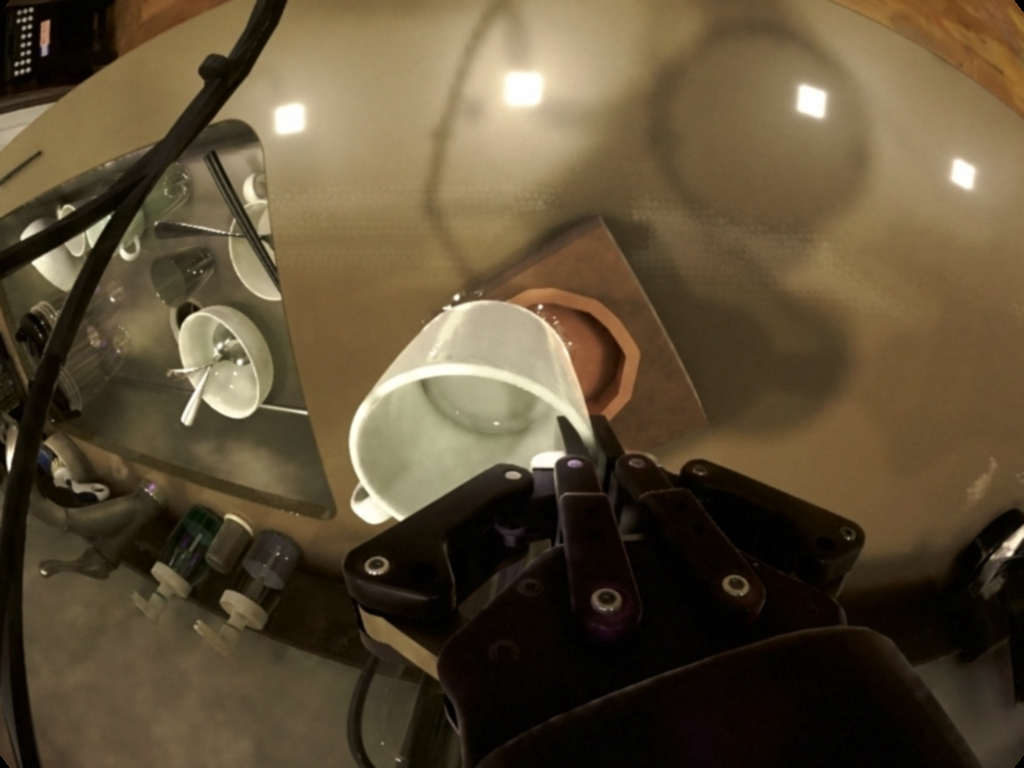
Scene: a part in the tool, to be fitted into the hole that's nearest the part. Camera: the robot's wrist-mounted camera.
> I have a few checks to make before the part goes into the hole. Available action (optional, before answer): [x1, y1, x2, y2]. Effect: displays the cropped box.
[300, 170, 710, 580]
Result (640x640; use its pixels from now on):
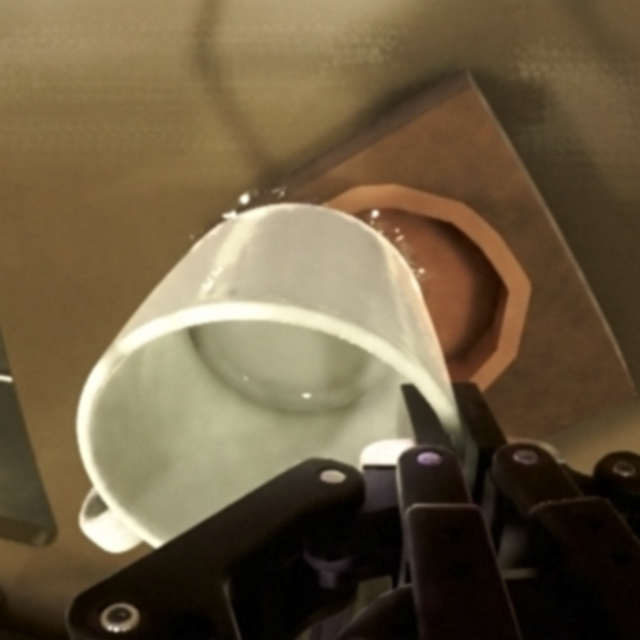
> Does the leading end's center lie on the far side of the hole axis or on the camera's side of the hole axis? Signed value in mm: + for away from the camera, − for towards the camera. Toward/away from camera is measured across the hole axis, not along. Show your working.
Leading end at [300, 309], hole at [395, 314]
Gap along the axis ≈ 35.8 mm
Pushed straight in, it lands at [318, 259]
Its miss has a component of 37.6 px towards the camera
Scale that way ≈ 2.48 px/mm
Offset = 37.6 / 2.48 = 15.2 mm
=> -15.2
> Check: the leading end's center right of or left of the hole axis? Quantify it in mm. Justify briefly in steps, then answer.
Leading end at [300, 309], hole at [395, 314]
Gap along the axis ≈ 35.8 mm
Pushed straight in, it lands at [318, 259]
Its miss has a component of 86.6 px left
Scale that way ≈ 2.82 px/mm
Offset = 86.6 / 2.82 = 30.7 mm
=> left, 30.7 mm
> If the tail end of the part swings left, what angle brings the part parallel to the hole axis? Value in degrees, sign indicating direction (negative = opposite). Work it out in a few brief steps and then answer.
Leading end at [300, 309]
50 mm back along its center line: [279, 417]
If it were straight, that would be at [265, 410]
The difference has a component of 15.0 px right
At about 4.07 px/mm, that's 15.0 / 4.07 = 3.7 mm
Its tail end leans asin(3.7 / 50) = 4° that way, so its leading end points left
=> 4
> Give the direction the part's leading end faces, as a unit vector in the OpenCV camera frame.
[0.07, -0.56, 0.83]
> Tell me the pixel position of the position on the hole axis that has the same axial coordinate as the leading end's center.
[388, 370]
